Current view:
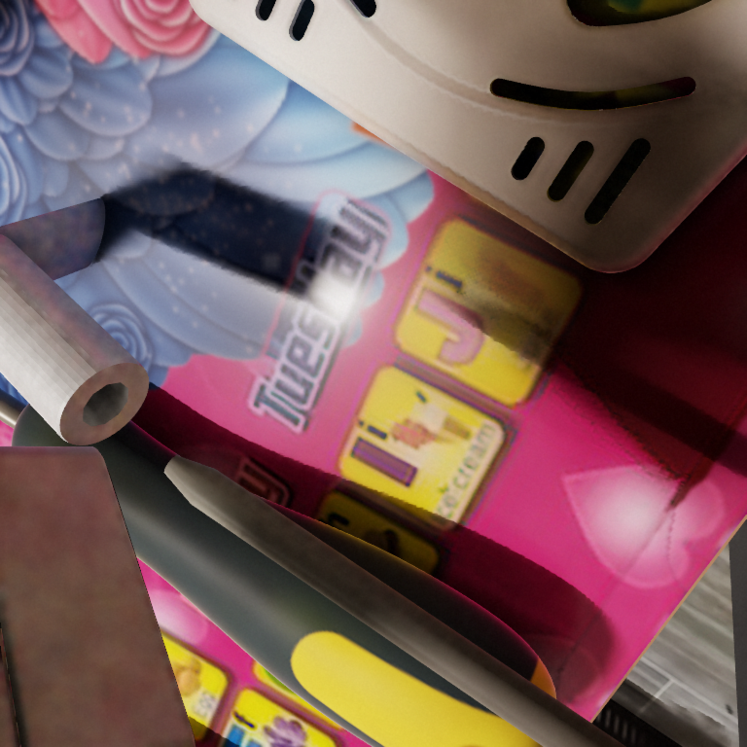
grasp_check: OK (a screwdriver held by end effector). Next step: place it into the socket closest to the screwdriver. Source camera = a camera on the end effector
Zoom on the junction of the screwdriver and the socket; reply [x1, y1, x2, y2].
[0, 240, 330, 570]
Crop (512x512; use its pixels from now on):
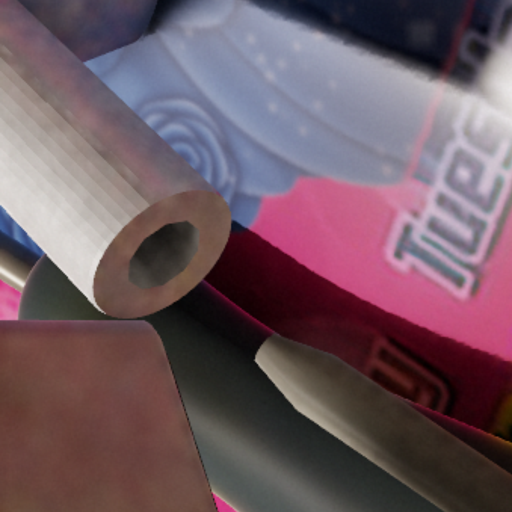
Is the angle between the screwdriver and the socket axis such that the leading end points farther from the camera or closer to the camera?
Closer
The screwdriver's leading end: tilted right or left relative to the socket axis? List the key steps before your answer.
Leading end at [265, 347]
20 mm back along its center line: [437, 465]
If it were straight, that would be at [404, 487]
The difference has a component of 39.4 px right
At about 11.28 px/mm, that's 39.4 / 11.28 = 3.5 mm
Its rear end leans asin(3.5 / 20) = 10° that way, so its leading end points left
=> Left
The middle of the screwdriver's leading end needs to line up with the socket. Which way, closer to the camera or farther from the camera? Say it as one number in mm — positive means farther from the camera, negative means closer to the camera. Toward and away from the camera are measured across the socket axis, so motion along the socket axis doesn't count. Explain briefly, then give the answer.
Leading end at [265, 347], socket at [164, 255]
Gap along the axis ≈ 18.0 mm
Pushed straight in, it lands at [154, 235]
Its miss has a component of 21.3 px closer to the camera
Scale that way ≈ 5.73 px/mm
Offset = 21.3 / 5.73 = 3.7 mm
=> 3.7
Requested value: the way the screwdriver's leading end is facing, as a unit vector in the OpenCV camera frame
[-0.83, -0.53, 0.15]
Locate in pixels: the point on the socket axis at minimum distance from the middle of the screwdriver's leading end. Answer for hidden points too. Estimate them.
[273, 365]
